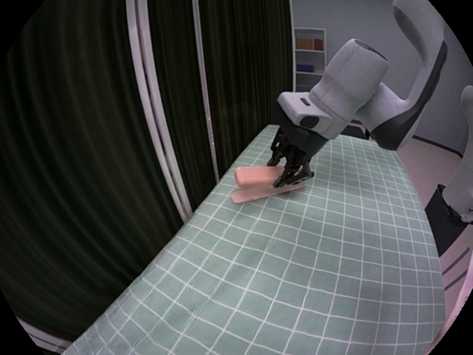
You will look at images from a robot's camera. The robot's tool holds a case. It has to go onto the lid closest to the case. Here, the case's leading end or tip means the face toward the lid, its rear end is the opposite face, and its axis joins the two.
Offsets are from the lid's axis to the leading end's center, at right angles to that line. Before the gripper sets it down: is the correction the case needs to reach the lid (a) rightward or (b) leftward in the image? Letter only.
b

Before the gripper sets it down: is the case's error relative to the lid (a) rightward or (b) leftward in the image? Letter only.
a

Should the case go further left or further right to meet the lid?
left

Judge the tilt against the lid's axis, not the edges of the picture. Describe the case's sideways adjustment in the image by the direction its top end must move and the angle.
Left, 23°

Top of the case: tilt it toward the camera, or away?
Away

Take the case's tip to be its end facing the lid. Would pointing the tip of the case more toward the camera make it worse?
No
